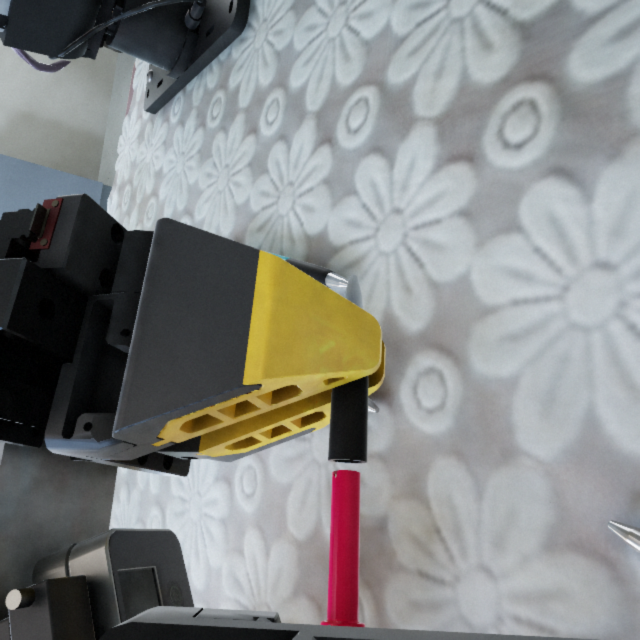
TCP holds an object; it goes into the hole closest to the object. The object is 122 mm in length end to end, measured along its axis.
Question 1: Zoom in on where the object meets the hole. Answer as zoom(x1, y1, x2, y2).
zoom(270, 430, 410, 570)
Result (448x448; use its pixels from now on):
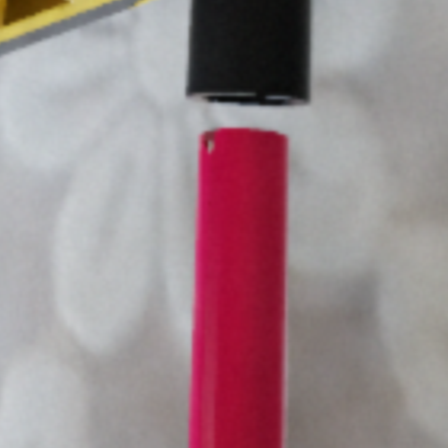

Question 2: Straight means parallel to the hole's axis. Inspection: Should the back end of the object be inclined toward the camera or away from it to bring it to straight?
The back end should be inclined 7° away from the camera.

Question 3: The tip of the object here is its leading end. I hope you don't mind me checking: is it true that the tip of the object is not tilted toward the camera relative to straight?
Yes

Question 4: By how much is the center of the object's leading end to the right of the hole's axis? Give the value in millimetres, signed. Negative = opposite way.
0

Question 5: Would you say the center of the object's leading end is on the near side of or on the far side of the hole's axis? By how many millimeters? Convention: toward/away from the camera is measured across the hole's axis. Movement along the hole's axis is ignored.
Can't tell exactly from this view: probably between 9 mm to the near side and 3 mm to the far side. A closer look or another angle would help.
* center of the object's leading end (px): (244, 137)
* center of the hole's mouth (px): (248, 100)
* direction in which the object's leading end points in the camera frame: [0.05, -0.89, 0.46]
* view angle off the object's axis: 79°
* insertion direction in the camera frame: [0.05, -0.94, 0.35]
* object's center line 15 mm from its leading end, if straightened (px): (237, 329)
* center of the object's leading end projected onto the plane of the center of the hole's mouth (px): (245, 100)
